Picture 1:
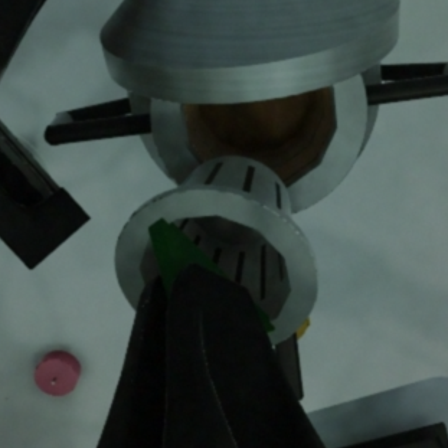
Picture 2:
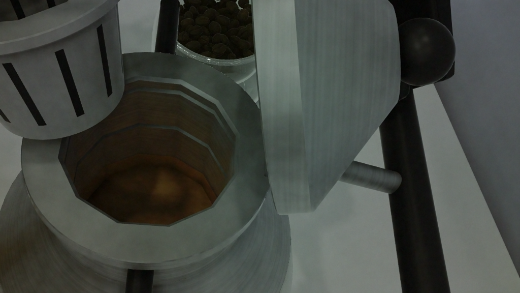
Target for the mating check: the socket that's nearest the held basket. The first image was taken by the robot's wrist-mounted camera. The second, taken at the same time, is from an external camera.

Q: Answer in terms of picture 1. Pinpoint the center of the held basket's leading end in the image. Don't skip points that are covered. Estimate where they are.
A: x=235, y=203
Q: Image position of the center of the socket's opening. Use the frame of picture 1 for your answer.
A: x=259, y=117
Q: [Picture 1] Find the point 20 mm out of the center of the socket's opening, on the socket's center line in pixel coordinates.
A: x=261, y=130
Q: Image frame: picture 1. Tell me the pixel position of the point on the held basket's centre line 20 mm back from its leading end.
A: x=225, y=240
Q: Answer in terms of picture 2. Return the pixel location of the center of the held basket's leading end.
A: x=61, y=94
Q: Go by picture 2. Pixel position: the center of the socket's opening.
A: x=152, y=145
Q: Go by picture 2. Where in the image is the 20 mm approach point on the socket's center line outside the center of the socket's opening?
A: x=154, y=101
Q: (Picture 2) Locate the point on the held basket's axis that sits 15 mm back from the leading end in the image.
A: x=44, y=50
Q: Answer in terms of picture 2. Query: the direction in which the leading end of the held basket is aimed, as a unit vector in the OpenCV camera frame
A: [0.05, 0.68, 0.73]
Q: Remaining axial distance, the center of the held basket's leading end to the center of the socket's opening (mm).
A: 4.8 mm
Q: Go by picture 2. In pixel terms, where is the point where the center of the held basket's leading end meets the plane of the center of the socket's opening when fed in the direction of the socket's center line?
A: x=63, y=105
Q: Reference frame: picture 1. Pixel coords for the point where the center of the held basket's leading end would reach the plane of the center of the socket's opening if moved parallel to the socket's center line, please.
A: x=236, y=198
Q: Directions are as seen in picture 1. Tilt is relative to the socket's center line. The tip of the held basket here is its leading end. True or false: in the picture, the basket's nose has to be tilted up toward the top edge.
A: False
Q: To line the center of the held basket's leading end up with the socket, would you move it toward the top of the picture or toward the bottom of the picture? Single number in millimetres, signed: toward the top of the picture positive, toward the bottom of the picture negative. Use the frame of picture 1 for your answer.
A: 26.6
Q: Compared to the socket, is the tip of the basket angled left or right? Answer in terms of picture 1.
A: Right.
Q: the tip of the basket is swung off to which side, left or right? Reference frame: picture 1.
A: right
